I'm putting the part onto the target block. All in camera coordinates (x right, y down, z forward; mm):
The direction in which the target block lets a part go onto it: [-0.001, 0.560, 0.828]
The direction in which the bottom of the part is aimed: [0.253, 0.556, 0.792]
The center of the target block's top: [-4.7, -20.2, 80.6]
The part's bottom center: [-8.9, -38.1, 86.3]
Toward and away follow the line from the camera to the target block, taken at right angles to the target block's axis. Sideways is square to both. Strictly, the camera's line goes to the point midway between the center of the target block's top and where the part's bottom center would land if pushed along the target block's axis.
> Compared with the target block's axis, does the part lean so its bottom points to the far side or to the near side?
near side
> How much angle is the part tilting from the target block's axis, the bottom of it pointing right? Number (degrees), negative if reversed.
15
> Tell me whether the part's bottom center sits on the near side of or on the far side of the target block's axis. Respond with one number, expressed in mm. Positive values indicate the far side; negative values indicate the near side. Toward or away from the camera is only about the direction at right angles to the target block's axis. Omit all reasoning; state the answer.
18.4
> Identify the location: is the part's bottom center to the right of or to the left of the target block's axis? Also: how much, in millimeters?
2.6 mm left
